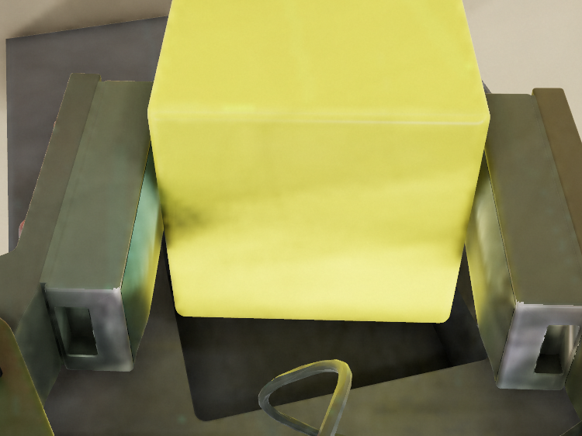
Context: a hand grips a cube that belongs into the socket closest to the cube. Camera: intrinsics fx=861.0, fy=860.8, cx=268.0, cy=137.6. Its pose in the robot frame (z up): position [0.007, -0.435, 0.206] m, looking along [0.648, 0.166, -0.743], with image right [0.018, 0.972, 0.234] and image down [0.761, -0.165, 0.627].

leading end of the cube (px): [311, 224]
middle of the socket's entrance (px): [308, 275]
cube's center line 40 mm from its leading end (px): [315, 64]
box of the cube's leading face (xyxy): [175, 141, 449, 327]
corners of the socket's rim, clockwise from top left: [153, 206], [392, 163], [493, 357], [196, 424]
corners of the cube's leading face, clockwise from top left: [201, 141], [422, 144], [449, 327], [175, 321]
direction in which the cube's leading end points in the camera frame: [0.02, 0.75, 0.66]
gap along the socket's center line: 0.37 cm
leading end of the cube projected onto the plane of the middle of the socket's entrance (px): [311, 237]
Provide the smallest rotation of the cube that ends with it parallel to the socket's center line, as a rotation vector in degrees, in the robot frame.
[0, -1, 0]
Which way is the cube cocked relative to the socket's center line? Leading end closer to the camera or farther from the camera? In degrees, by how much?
farther, 1 deg
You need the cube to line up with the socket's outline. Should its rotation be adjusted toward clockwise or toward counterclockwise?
It should be adjusted toward counterclockwise.
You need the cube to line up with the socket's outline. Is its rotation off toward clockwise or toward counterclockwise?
It's off toward clockwise.
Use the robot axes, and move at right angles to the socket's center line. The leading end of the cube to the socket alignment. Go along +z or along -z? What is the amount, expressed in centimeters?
+z, 0.96 cm
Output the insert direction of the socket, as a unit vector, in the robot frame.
[1.00, 0.00, 0.00]
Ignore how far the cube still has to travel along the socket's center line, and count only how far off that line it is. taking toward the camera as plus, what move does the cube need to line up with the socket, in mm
+10.1 mm
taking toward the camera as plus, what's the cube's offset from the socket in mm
-10.1 mm
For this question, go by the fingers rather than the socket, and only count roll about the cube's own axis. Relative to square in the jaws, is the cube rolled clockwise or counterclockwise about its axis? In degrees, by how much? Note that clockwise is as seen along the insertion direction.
0 deg
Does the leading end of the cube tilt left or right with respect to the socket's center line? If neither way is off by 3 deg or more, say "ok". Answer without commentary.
ok
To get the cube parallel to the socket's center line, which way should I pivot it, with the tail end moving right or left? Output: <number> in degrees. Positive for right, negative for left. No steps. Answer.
0
